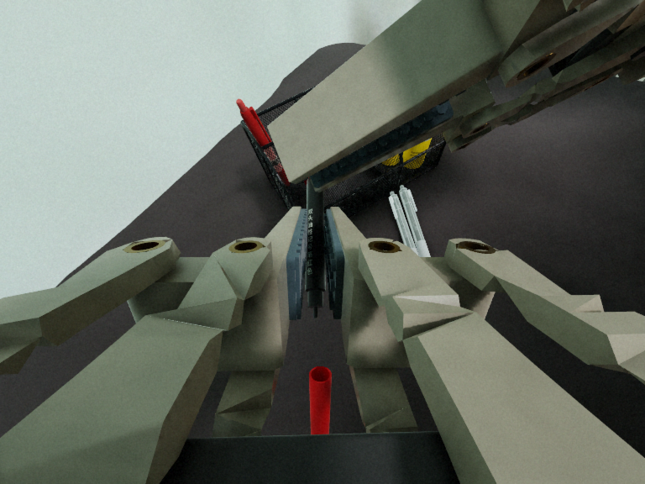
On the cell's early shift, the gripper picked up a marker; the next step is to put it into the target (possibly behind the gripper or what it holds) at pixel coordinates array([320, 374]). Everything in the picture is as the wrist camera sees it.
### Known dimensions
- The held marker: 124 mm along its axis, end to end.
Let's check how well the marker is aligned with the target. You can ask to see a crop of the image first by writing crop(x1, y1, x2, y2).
crop(250, 270, 410, 430)
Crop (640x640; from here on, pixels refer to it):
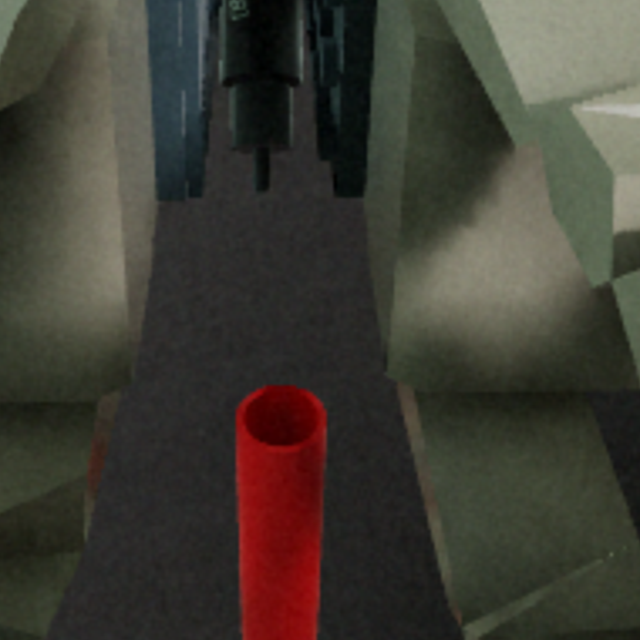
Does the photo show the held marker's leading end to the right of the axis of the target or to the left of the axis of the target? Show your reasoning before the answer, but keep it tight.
Leading end at [261, 194], target at [281, 417]
Gap along the axis ≈ 23.7 mm
Pushed straight in, it lands at [260, 404]
Its miss has a component of 20.7 px to the left
Scale that way ≈ 9.43 px/mm
Offset = 20.7 / 9.43 = 2.2 mm
So: left
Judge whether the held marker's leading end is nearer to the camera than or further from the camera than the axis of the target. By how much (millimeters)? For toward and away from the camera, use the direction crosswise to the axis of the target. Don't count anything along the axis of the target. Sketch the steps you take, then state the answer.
Leading end at [261, 194], target at [281, 417]
Gap along the axis ≈ 23.7 mm
Pushed straight in, it lands at [260, 404]
Its miss has a component of 13.3 px further from the camera
Scale that way ≈ 6.93 px/mm
Offset = 13.3 / 6.93 = 1.9 mm
So: 1.9 mm further
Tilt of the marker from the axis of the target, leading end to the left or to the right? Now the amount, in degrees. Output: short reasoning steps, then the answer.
Leading end at [261, 194]
20 mm back along its center line: [261, 11]
If it were straight, that would be at [262, 7]
The difference has a component of 2.5 px to the left
At about 9.23 px/mm, that's 2.5 / 9.23 = 0.3 mm
Its back end leans asin(0.3 / 20) = 1° that way, so its leading end points to the right
So: 1 degree right
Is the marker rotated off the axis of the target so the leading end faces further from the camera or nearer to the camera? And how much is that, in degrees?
33 degrees nearer
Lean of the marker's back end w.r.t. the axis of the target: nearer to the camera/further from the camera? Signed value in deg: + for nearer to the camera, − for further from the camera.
-33
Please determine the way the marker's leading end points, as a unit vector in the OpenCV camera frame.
[0.02, 0.89, -0.46]
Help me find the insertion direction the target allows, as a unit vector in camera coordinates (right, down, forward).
[-0.01, 0.99, 0.11]
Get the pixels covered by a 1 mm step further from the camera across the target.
7.1
